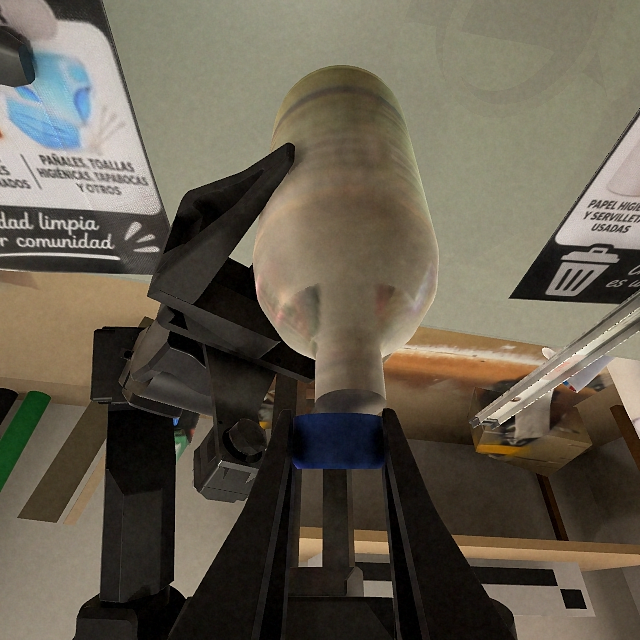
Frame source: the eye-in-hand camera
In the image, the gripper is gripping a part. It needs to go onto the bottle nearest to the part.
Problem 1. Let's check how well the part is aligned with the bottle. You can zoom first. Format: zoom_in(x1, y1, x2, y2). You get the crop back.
zoom_in(260, 370, 410, 520)
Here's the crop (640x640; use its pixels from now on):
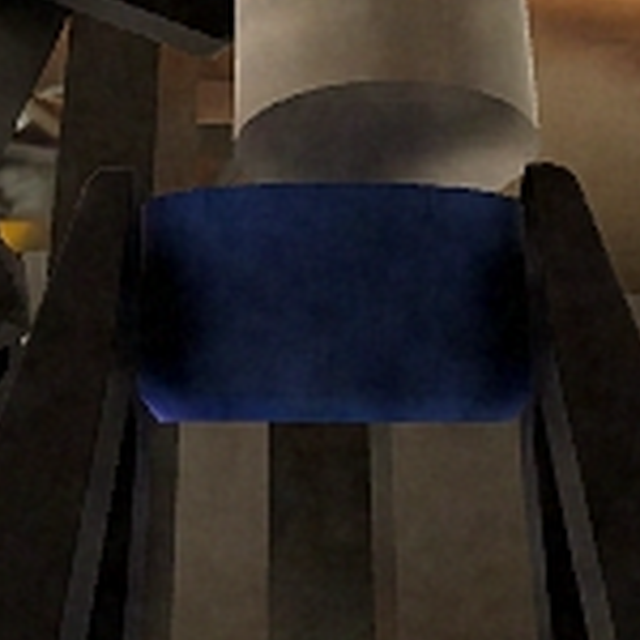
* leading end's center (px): [331, 205]
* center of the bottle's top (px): [385, 150]
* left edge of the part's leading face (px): [143, 207]
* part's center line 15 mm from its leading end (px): [335, 419]
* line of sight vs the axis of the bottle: 65°
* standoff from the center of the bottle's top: 6 mm
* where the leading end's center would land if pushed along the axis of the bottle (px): [329, 130]
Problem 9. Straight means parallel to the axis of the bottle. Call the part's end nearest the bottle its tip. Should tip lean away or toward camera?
away
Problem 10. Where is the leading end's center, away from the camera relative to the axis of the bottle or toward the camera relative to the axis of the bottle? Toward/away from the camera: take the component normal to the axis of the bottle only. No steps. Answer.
toward
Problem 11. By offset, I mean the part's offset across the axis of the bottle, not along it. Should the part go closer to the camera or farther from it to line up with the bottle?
Farther
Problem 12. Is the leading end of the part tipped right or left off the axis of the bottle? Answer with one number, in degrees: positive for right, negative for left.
0
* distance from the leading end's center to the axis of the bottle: 6 mm
